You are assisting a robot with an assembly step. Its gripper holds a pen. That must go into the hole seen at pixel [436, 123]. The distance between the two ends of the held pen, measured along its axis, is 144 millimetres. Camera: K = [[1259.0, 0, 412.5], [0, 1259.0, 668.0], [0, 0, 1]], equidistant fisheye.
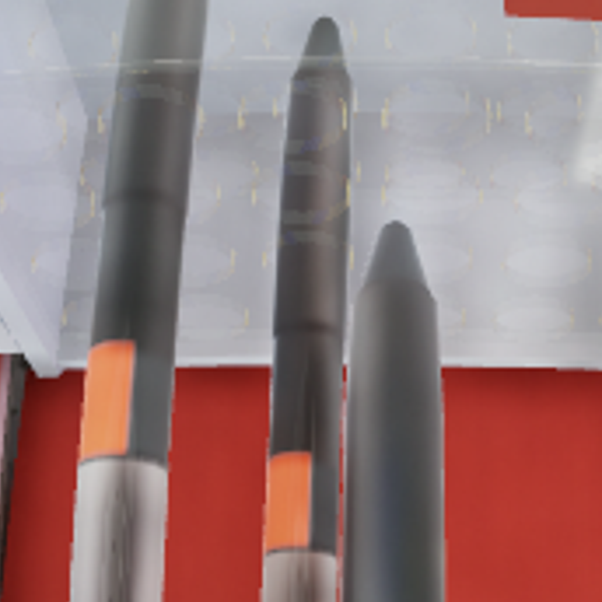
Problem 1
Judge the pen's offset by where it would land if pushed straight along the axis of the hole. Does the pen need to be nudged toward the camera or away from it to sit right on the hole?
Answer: Toward it
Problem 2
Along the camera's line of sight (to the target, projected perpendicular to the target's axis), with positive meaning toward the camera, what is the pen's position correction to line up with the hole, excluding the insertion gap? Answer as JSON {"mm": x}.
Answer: {"mm": 9.1}
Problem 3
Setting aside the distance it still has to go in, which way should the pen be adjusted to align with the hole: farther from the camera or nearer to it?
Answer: Nearer
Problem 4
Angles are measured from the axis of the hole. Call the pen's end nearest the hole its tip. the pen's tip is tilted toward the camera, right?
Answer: no
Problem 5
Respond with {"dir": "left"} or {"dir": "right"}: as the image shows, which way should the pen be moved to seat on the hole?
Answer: {"dir": "right"}
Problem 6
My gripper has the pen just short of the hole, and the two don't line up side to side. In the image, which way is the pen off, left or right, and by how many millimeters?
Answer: Left, 5.0 mm
